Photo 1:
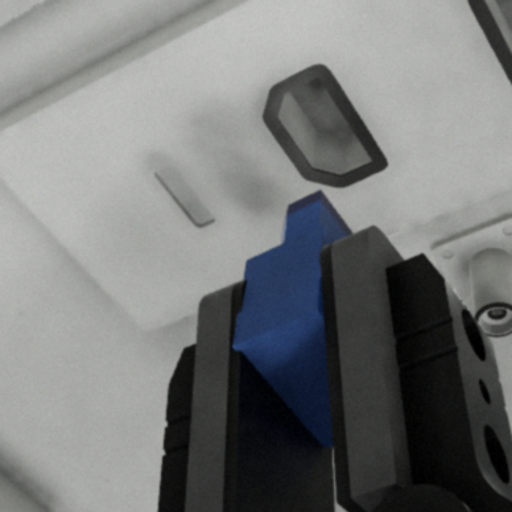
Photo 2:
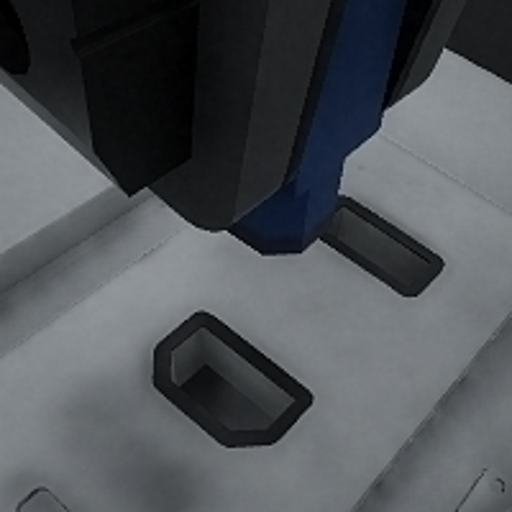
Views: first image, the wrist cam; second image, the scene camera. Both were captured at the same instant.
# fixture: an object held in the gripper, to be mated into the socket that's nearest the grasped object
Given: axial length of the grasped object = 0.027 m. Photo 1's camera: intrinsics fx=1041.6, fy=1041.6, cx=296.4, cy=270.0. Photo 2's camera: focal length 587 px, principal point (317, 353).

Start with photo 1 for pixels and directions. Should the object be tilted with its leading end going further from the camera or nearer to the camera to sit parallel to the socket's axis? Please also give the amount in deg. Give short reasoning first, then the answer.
If it were straight, the object would be seen about 40° from end-on
It's seen about 39° from end-on
Its back end leans 40 - 39 = 1° nearer to the camera, so its leading end points further from the camera
Answer: Nearer, 1 degree

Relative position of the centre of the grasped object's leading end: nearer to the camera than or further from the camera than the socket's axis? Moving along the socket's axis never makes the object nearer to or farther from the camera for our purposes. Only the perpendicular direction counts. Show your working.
Photo 1: leading end at (330, 244), socket at (320, 133)
Photo 2: leading end at (239, 201), socket at (224, 381)
Let g be the gap along the axis, d the offset away from photo 1's camera, and s the offset to the right in photo 1
s ≈ 2.7 mm
In photo 1 it looks 15.4 mm out along the axis: 0.56 g + 0.83 d - 0.01 s = 15.4
In photo 2 it looks 17.9 mm out along the axis: 0.48 g - 0.86 d + 0.17 s = 17.9
Solving: g = 31.5 mm, d = -2.7 mm
Answer: Nearer
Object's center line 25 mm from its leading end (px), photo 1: (322, 373)
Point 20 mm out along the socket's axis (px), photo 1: (314, 207)
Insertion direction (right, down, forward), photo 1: [0.07, -0.66, 0.75]
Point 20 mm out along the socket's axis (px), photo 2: (221, 296)
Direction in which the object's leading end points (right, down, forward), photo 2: [-0.11, 0.54, 0.84]
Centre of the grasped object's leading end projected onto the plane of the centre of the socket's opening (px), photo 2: (239, 363)
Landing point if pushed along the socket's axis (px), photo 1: (338, 121)
